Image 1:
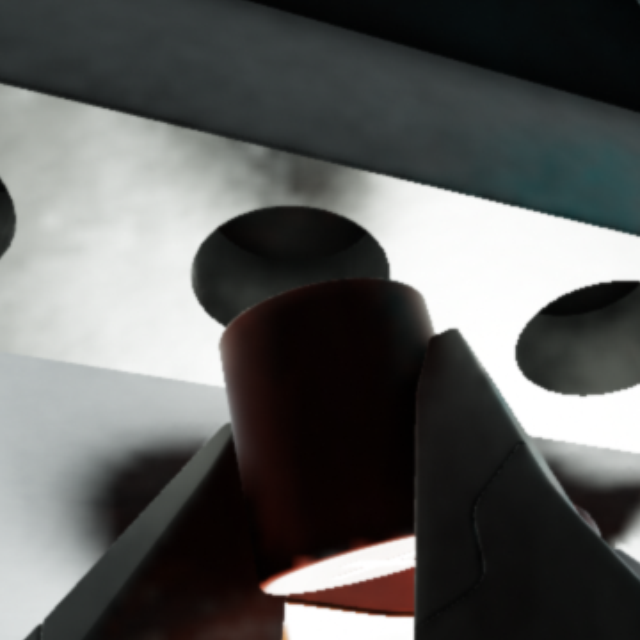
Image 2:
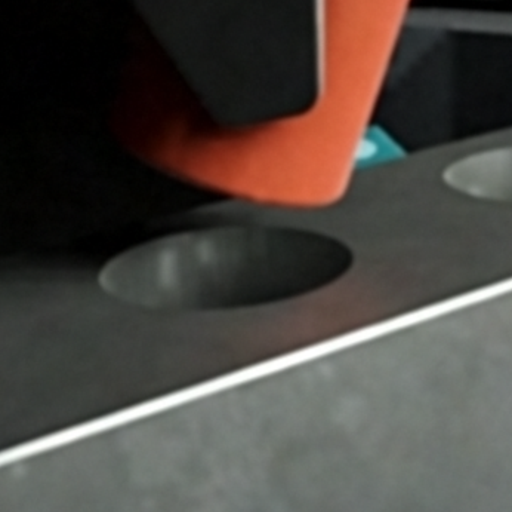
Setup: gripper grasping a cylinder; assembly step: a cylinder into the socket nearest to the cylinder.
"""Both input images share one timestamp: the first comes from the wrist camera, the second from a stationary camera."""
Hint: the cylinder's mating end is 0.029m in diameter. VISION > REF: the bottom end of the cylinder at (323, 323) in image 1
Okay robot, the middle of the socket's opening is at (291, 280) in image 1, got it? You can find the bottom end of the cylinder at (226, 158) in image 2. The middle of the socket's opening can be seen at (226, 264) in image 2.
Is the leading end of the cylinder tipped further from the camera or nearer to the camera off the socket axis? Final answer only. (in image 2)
further
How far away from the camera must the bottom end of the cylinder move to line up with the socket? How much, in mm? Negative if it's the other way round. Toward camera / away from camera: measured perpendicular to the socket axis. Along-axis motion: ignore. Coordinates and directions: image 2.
-5.4
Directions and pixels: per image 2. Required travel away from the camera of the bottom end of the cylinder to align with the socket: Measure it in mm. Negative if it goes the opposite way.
-5.4
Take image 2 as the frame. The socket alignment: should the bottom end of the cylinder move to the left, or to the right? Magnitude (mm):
0.9 mm left
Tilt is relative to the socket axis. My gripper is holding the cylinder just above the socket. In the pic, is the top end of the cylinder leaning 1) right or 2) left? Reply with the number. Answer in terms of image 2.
1
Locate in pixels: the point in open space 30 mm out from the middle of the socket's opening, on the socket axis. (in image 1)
(286, 453)
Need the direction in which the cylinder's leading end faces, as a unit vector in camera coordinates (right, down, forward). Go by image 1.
[-0.24, -0.85, 0.46]
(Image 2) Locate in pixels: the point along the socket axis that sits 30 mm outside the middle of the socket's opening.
(204, 4)
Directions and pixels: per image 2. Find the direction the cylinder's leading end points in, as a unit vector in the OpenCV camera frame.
[-0.31, 0.89, 0.34]
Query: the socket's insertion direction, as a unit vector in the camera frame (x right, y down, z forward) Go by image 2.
[0.07, 0.95, 0.32]
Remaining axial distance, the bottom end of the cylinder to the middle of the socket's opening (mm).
11.2 mm
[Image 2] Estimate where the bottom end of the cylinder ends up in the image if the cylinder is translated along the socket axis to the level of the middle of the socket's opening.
(233, 249)
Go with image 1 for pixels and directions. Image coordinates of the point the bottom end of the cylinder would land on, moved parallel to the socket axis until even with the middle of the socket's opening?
(322, 266)
